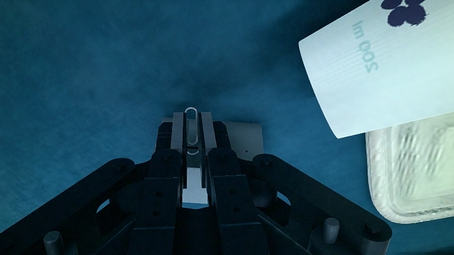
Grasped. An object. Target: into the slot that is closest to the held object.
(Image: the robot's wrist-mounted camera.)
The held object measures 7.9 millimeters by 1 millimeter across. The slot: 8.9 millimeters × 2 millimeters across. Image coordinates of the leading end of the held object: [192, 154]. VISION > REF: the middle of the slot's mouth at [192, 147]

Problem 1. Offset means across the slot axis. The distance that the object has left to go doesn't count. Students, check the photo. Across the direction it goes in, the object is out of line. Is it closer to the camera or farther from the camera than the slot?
Closer
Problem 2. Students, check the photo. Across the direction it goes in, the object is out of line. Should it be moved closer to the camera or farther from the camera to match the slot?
Farther
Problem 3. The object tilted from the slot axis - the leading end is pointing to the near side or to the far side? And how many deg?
Near side, 11.8°
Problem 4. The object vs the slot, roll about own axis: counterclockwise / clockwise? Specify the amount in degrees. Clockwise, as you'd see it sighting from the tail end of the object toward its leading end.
Counterclockwise, 8.2°
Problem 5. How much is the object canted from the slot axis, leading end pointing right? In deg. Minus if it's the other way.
1.7
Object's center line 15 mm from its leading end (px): [192, 130]
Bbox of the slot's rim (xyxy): [184, 146, 200, 149]
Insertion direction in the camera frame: [-0.07, 0.78, 0.62]
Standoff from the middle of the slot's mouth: 2 mm
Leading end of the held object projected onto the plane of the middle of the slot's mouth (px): [192, 157]
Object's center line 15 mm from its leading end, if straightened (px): [193, 133]
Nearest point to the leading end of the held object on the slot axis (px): [192, 144]
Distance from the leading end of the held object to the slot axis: 8 mm
